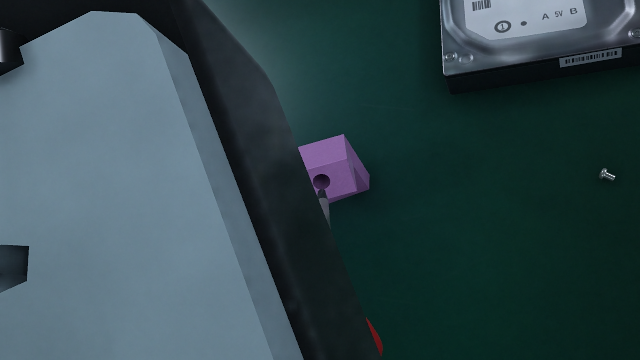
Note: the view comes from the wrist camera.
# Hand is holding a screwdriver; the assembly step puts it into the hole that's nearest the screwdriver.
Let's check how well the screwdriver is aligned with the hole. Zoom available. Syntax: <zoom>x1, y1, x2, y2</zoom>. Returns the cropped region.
<zoom>270, 130, 380, 240</zoom>
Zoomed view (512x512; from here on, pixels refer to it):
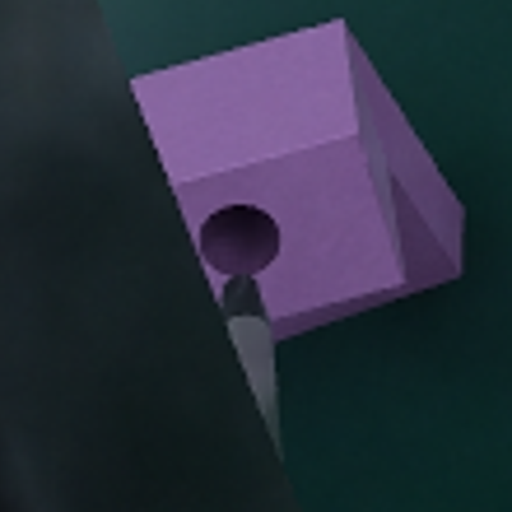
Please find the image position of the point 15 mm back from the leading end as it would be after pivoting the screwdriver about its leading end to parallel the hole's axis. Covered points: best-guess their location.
[246, 359]
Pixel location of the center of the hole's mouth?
[239, 240]
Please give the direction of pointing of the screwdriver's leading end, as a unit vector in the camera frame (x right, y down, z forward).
[-0.01, -0.38, 0.93]
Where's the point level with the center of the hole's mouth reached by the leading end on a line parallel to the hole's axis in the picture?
[235, 173]
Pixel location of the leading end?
[241, 278]
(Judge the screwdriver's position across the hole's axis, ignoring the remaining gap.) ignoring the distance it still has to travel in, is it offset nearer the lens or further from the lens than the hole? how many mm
nearer the lens, 7.7 mm
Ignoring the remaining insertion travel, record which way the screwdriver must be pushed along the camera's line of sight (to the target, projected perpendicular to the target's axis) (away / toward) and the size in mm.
Away, 7.7 mm
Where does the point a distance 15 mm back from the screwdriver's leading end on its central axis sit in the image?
[244, 344]
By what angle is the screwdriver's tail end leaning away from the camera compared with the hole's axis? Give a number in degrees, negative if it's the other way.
-6
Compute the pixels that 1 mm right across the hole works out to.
9.9
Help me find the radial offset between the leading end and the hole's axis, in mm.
7.7 mm
